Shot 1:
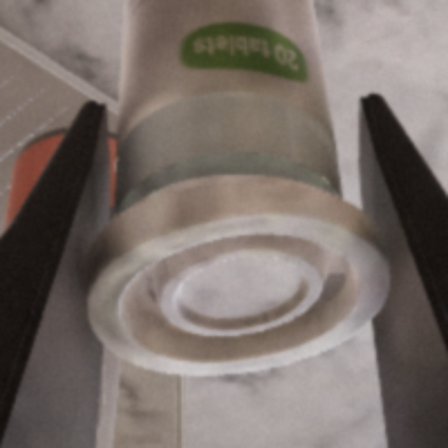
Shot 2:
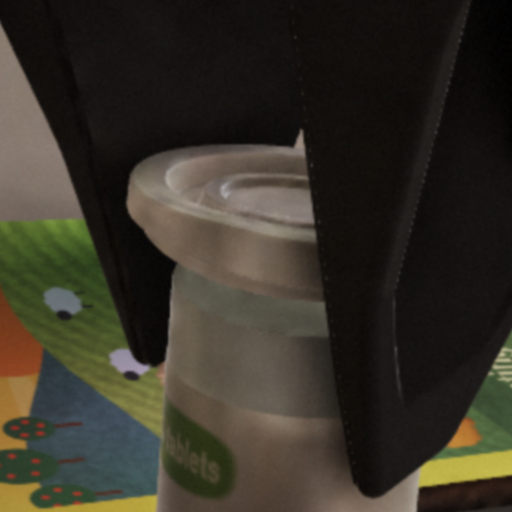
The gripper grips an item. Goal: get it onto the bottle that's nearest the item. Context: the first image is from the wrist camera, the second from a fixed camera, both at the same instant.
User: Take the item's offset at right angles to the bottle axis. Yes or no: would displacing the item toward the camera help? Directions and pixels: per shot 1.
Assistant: No
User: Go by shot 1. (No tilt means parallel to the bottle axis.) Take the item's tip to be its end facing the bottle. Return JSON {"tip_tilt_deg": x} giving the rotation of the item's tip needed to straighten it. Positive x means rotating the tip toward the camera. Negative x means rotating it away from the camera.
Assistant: {"tip_tilt_deg": -3}
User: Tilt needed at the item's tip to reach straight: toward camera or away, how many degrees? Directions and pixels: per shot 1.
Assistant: Away, 3°
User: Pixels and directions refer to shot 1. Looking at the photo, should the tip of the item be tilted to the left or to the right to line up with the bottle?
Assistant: To the left.
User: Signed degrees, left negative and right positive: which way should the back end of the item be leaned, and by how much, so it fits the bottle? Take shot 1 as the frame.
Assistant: +2°
